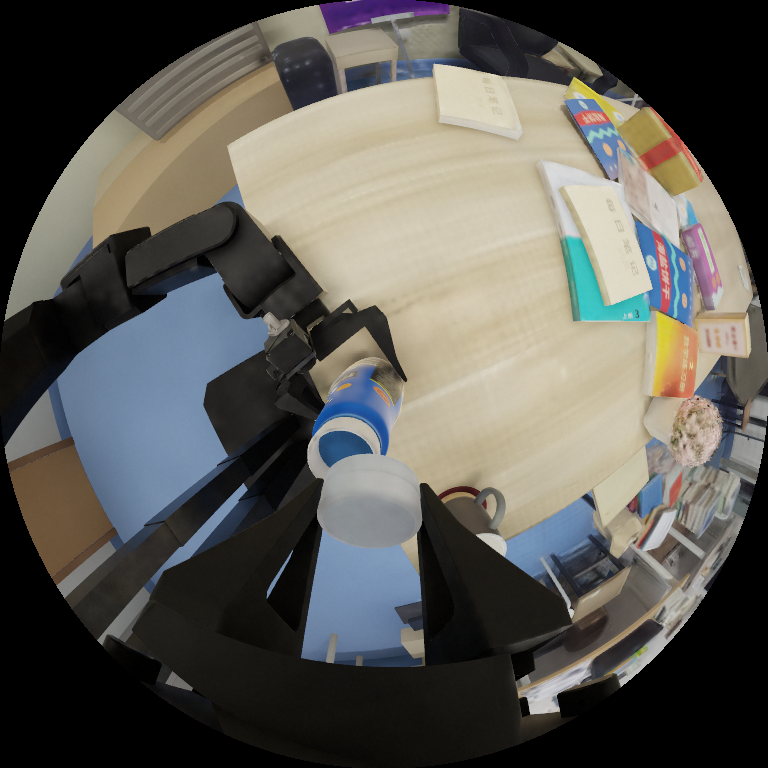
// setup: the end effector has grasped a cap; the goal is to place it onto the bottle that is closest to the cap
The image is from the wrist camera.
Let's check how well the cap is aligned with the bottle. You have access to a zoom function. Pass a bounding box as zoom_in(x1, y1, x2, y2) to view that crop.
zoom_in(280, 360, 500, 580)
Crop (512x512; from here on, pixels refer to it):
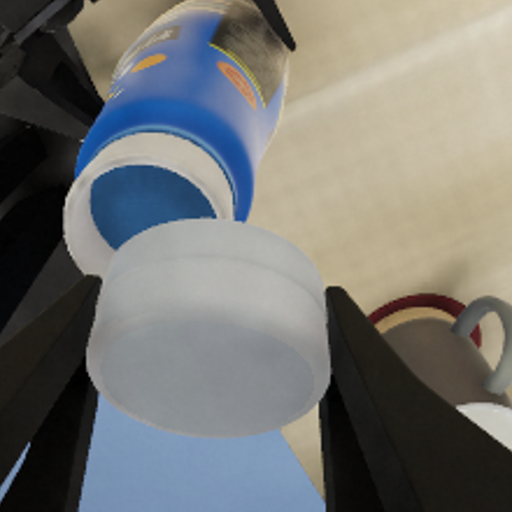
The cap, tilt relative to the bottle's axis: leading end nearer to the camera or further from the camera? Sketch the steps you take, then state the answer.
If it were straight, the cap would be seen about 31° from end-on
It's seen about 49° from end-on
Its tail end leans 49 - 31 = 18° further from the camera, so its leading end points nearer to the camera
Answer: Nearer
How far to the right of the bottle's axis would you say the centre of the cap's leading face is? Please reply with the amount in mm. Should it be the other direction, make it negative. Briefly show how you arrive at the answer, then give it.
Leading end at (213, 297), bottle at (145, 235)
Gap along the axis ≈ 11.6 mm
Pushed straight on, it lands at (216, 268)
Its miss has a component of 77.1 px to the right
Scale that way ≈ 4.97 px/mm
Offset = 77.1 / 4.97 = 15.5 mm
Answer: 15.5
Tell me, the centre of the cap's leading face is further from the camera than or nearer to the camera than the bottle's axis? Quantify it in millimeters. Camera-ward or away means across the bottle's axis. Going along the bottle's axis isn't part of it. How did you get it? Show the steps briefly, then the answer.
Leading end at (213, 297), bottle at (145, 235)
Gap along the axis ≈ 11.6 mm
Pushed straight on, it lands at (216, 268)
Its miss has a component of 16.9 px further from the camera
Scale that way ≈ 4.33 px/mm
Offset = 16.9 / 4.33 = 3.9 mm
Answer: 3.9 mm further
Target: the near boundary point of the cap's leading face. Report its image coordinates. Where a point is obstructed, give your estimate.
(238, 218)
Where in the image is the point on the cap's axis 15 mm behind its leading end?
(208, 361)
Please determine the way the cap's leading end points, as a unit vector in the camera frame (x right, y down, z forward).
[0.02, -0.44, 0.90]
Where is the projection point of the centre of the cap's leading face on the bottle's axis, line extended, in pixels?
(135, 261)
